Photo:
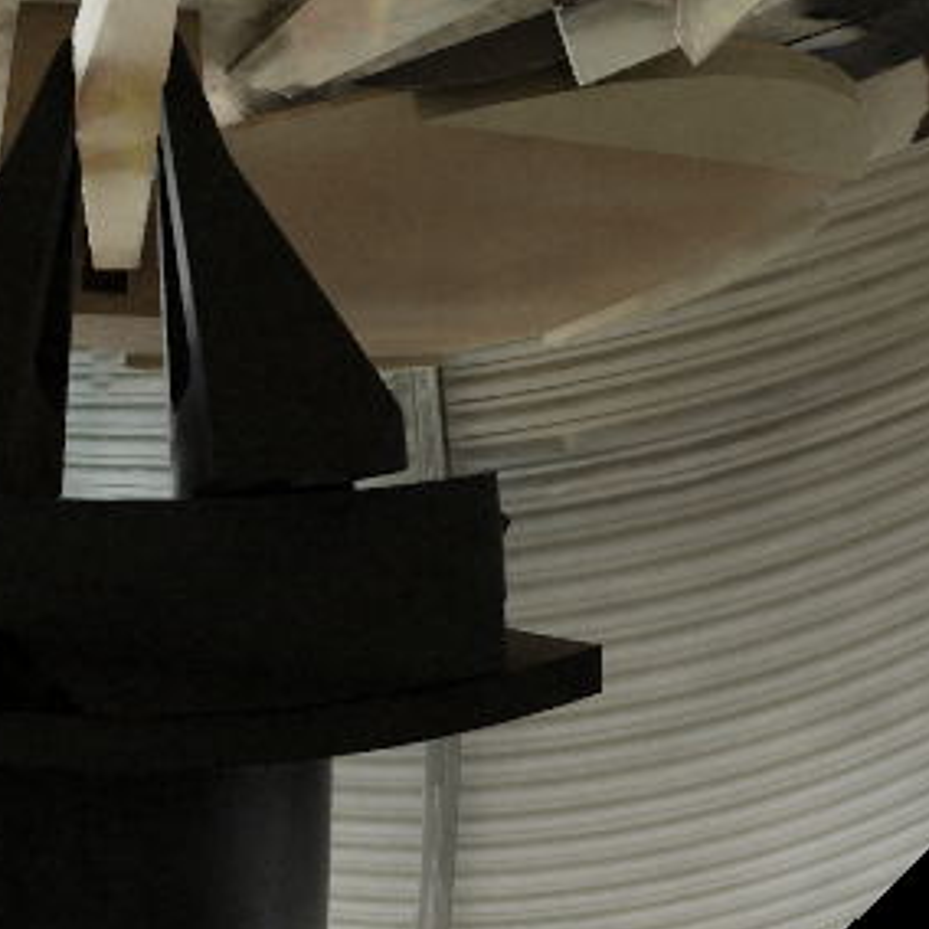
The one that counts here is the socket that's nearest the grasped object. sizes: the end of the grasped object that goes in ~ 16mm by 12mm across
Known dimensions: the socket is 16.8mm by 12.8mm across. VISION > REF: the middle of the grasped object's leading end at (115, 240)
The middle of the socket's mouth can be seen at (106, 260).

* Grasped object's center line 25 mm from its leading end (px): (117, 197)
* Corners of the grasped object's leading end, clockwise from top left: (92, 211), (136, 211), (138, 270), (93, 270)
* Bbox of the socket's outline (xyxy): [79, 228, 132, 293]
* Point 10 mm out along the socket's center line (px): (106, 247)

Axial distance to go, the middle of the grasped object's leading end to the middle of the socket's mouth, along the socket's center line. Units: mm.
Unclear at this size: roughly 0 to 5 mm. A closer look would settle it.
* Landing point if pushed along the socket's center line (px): (115, 242)

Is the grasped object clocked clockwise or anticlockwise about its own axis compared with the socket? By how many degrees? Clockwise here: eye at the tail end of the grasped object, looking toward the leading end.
Anticlockwise, 3°

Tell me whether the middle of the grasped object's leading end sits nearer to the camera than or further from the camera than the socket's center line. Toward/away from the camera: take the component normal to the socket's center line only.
Further

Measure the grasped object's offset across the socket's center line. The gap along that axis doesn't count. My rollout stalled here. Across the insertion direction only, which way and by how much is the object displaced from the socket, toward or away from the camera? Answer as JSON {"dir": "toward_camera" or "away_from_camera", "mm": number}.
{"dir": "away_from_camera", "mm": 5.0}

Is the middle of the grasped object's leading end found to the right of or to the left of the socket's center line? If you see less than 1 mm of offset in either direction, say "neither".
Right

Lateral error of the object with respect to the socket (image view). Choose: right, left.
Right

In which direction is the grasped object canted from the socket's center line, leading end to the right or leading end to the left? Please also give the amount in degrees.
Right, 1°

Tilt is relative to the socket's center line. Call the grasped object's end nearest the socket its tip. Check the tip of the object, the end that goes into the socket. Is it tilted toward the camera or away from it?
Toward the camera

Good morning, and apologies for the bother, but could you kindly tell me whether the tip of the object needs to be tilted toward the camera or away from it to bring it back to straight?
Away
